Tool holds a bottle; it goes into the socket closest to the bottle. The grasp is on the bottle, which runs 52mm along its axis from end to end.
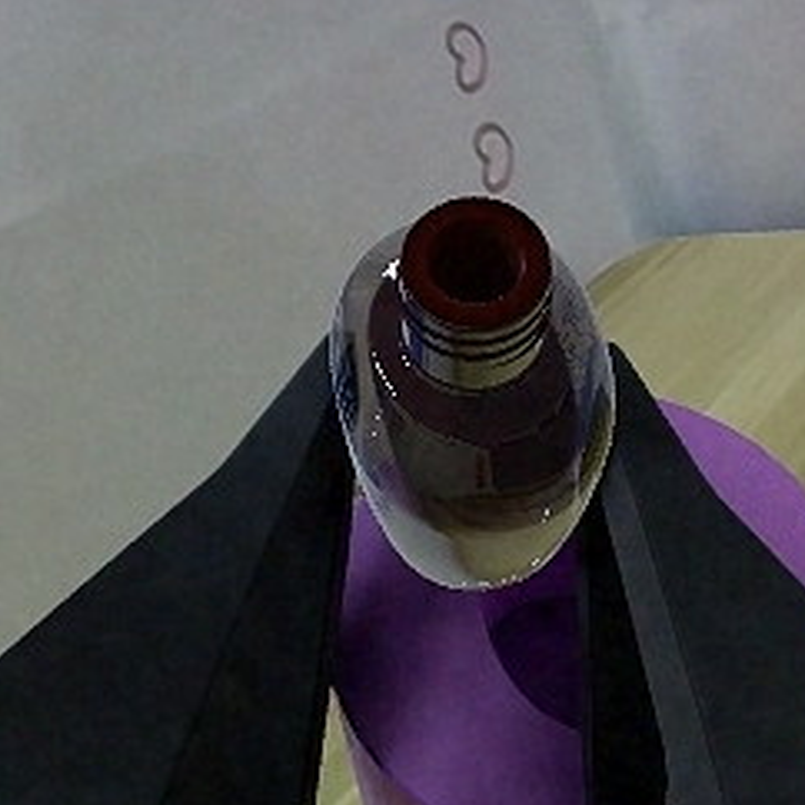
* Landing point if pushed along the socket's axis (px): (467, 499)
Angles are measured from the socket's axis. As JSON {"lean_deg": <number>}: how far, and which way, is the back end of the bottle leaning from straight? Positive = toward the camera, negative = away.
{"lean_deg": 18}
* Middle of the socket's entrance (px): (600, 598)
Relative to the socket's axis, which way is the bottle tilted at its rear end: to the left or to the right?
Right
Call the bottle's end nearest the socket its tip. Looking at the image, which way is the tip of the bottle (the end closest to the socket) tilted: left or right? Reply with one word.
left
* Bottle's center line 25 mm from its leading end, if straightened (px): (468, 327)
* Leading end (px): (467, 467)
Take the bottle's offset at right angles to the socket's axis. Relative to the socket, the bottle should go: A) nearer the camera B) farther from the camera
A
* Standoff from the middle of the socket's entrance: 7.0 mm
